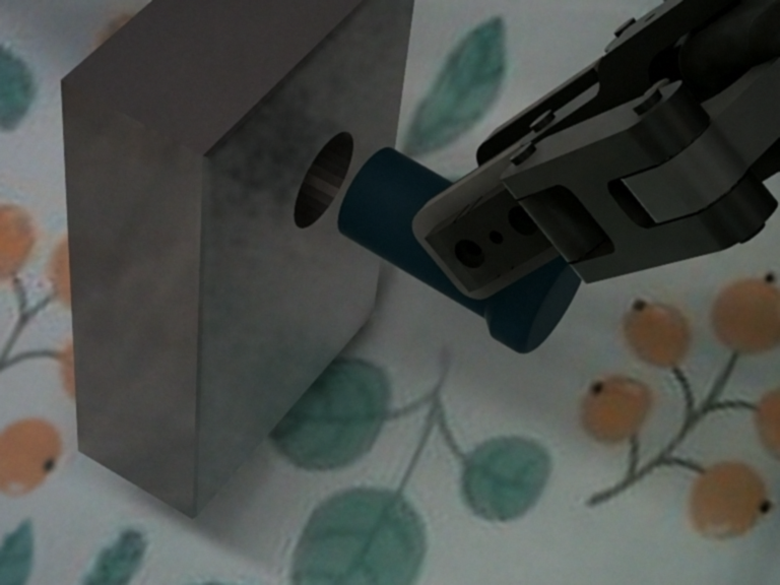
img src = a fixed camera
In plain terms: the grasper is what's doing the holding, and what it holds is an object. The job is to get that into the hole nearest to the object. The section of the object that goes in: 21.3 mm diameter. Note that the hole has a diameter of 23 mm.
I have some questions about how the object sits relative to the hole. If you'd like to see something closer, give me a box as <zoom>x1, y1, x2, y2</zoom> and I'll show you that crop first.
<zoom>190, 0, 580, 390</zoom>
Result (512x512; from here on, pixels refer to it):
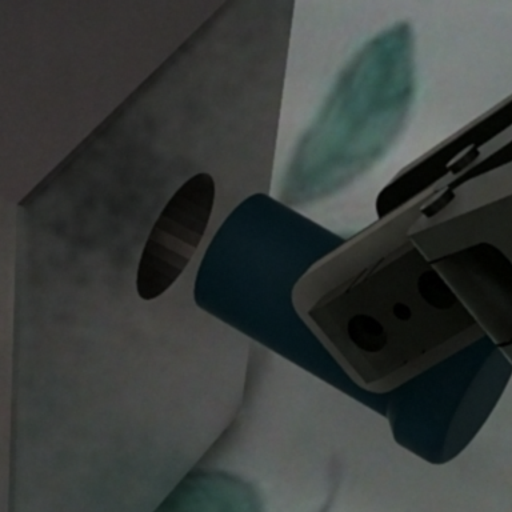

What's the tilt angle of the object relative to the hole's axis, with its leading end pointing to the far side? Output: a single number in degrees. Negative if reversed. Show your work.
Leading end at [230, 250]
30 mm back along its center line: [384, 339]
If it were straight, that would be at [388, 332]
The difference has a component of 0.6 px to the near side
At about 1.61 px/mm, that's 0.6 / 1.61 = 0.4 mm
Its tail end leans asin(0.4 / 30) = 1° that way, so its leading end points to the far side
=> 1
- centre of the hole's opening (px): [176, 236]
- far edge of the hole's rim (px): [197, 247]
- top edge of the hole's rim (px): [208, 173]
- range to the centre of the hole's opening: 42.5 cm
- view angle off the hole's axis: 70°
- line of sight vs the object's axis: 71°
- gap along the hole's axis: 8.9 mm
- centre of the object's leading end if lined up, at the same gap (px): [221, 260]
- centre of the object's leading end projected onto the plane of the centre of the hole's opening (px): [185, 226]
